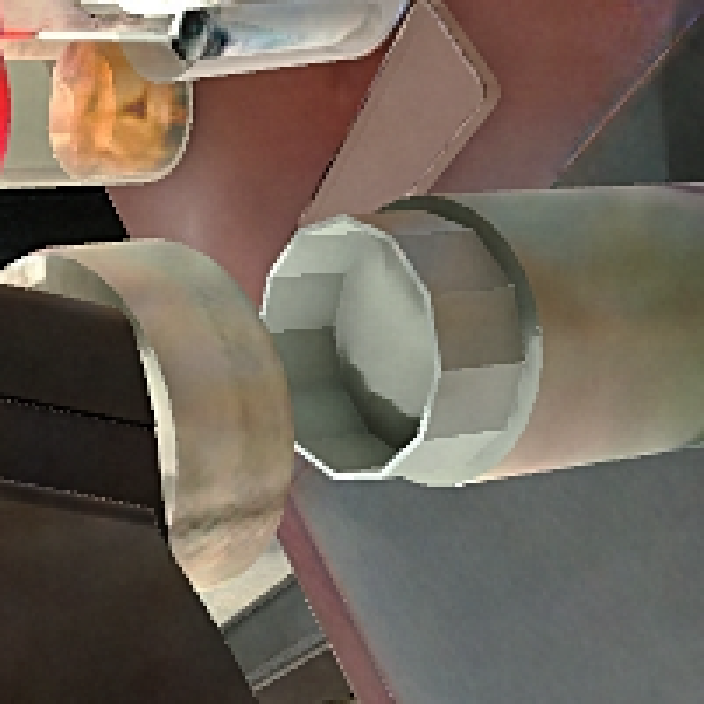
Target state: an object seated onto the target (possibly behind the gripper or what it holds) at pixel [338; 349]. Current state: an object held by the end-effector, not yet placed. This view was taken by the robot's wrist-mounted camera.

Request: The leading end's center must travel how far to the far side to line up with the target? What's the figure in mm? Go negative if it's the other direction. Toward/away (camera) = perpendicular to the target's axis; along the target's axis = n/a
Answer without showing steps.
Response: +17.6
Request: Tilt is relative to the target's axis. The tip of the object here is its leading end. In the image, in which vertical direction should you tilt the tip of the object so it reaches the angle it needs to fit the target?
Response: Down
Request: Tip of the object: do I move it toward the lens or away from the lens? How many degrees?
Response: Toward the lens, 11°
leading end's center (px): (153, 416)
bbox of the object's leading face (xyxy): [46, 238, 294, 592]
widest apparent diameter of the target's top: 266 px
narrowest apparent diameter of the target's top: 179 px
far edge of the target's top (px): (259, 360)
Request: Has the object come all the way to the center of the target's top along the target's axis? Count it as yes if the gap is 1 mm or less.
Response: no
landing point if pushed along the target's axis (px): (406, 386)
